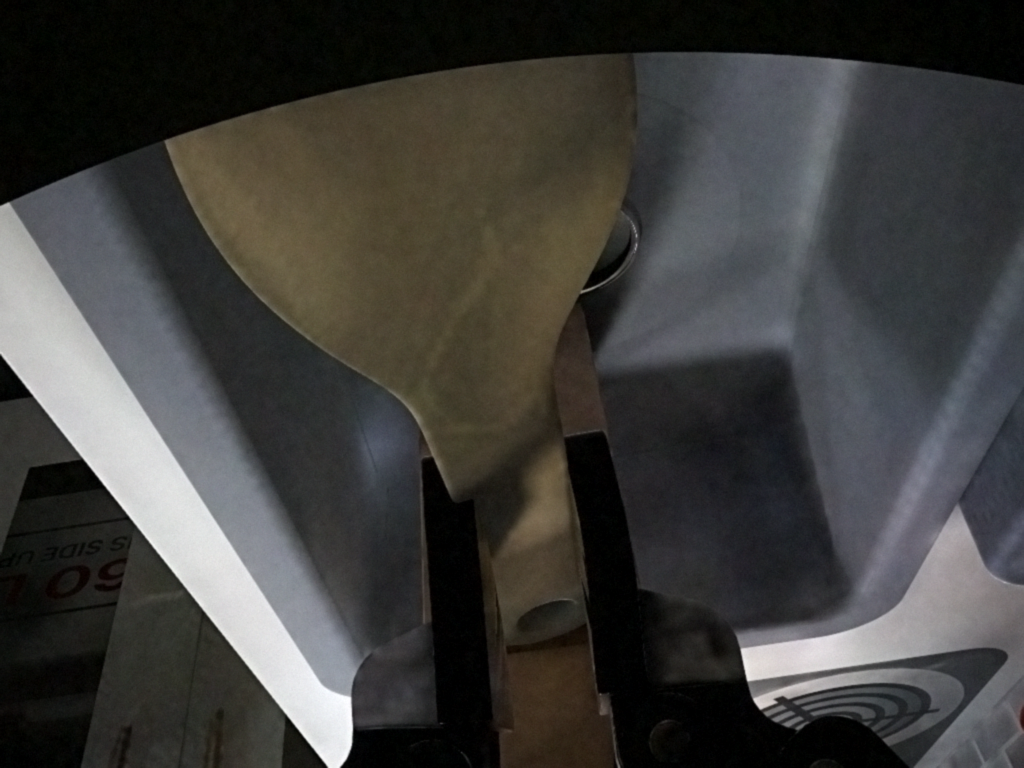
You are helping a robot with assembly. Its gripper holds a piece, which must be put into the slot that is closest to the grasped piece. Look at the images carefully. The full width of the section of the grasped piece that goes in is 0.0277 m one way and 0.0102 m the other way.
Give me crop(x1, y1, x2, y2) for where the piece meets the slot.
crop(370, 220, 860, 710)
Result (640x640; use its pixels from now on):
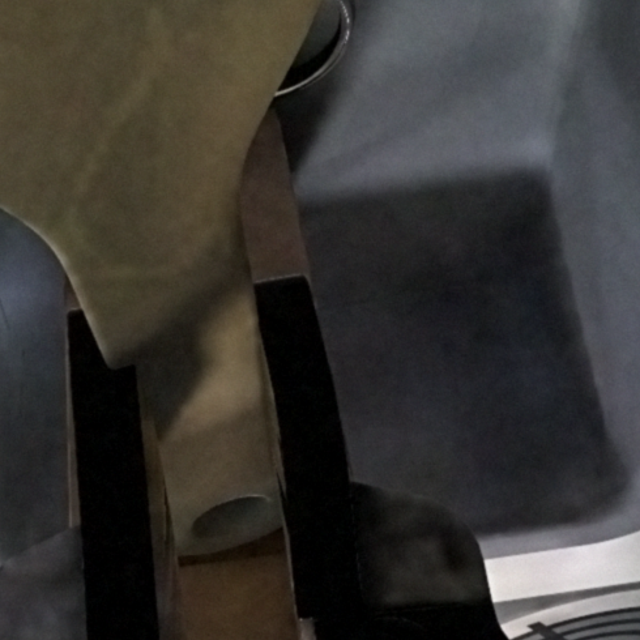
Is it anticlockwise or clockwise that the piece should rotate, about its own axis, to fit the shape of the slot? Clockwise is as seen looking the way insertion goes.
clockwise
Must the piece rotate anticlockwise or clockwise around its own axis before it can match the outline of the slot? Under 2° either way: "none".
clockwise
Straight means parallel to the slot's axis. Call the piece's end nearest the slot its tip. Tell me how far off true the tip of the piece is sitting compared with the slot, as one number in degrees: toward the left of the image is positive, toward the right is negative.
-3°
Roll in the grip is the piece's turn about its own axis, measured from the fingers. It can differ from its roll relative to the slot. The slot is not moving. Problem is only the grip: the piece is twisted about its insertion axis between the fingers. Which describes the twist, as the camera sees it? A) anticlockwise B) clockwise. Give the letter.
A
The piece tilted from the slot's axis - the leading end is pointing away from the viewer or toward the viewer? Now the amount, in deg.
away, 6°
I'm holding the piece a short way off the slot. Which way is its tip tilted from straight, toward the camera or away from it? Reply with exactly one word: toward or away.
away
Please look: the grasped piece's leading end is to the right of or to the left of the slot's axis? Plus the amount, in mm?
right, 4 mm
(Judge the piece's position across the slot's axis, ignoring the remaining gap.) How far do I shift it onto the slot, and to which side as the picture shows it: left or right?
4 mm to the left
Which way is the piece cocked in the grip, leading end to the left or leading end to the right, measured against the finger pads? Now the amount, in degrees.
right, 2°
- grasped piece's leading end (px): (232, 518)
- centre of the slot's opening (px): (212, 531)
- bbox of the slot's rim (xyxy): [126, 490, 301, 573]
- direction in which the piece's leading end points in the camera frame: [0.12, 0.56, 0.82]
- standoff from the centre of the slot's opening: 4 mm
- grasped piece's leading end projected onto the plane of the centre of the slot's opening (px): (233, 528)
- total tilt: 7°
